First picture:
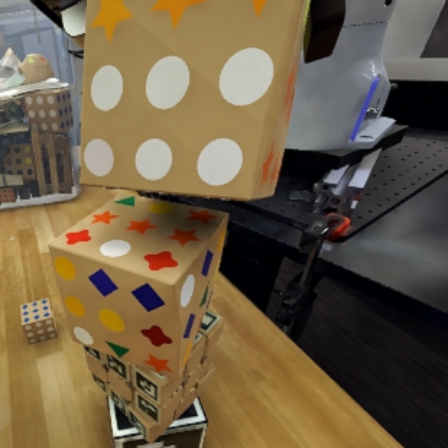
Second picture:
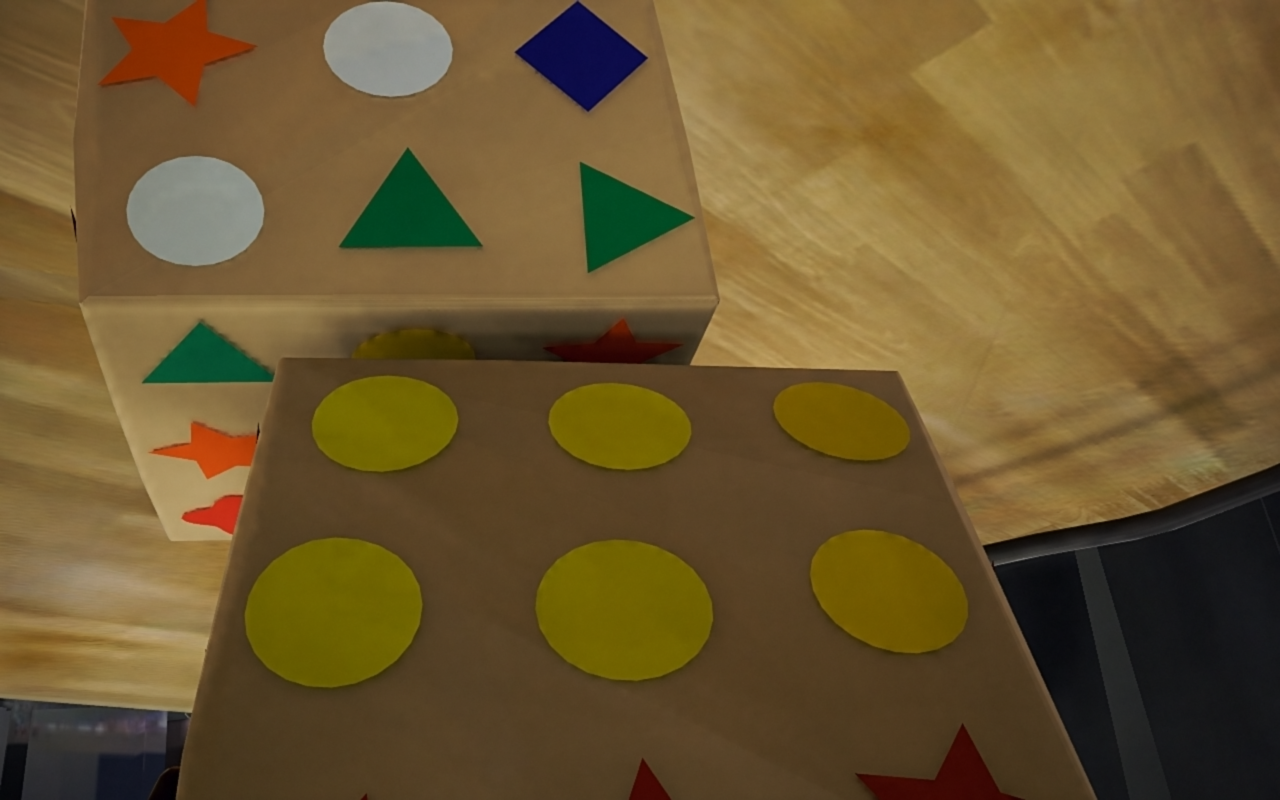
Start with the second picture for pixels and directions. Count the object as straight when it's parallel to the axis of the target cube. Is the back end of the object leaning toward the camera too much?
Yes
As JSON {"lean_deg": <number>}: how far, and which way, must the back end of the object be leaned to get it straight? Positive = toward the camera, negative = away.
{"lean_deg": -21}
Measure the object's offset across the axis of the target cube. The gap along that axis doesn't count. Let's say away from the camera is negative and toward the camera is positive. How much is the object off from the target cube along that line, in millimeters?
+2.3 mm
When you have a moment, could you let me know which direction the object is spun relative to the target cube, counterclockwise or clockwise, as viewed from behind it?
Counterclockwise
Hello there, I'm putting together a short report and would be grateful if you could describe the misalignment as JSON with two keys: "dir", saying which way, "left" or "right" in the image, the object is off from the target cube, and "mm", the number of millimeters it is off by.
{"dir": "right", "mm": 16.8}
